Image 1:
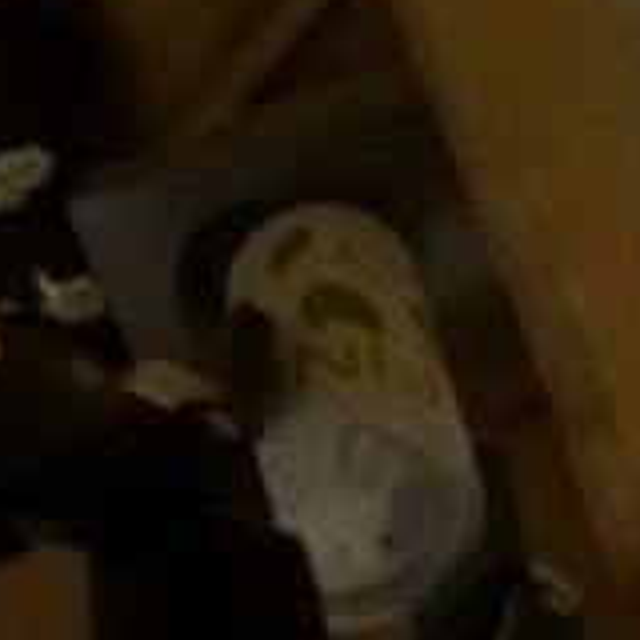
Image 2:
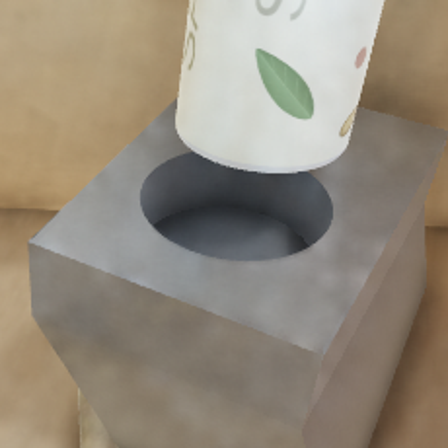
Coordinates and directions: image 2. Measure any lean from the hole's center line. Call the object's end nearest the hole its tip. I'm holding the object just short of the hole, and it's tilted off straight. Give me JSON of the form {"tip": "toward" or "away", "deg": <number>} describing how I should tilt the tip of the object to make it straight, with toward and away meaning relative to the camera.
{"tip": "away", "deg": 7}

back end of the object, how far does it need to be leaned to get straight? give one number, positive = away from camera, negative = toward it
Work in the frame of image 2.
-7°

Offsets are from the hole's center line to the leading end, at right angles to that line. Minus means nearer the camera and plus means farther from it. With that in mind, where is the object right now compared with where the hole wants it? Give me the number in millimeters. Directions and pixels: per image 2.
+13.1 mm

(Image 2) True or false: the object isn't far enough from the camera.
False

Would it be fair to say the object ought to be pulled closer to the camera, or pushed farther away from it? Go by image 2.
pulled

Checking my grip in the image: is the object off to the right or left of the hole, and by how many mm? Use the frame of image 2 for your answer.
Right, 3.0 mm

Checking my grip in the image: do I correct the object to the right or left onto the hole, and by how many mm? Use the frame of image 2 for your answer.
Left, 3.0 mm

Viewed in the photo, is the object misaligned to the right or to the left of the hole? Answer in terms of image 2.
Right
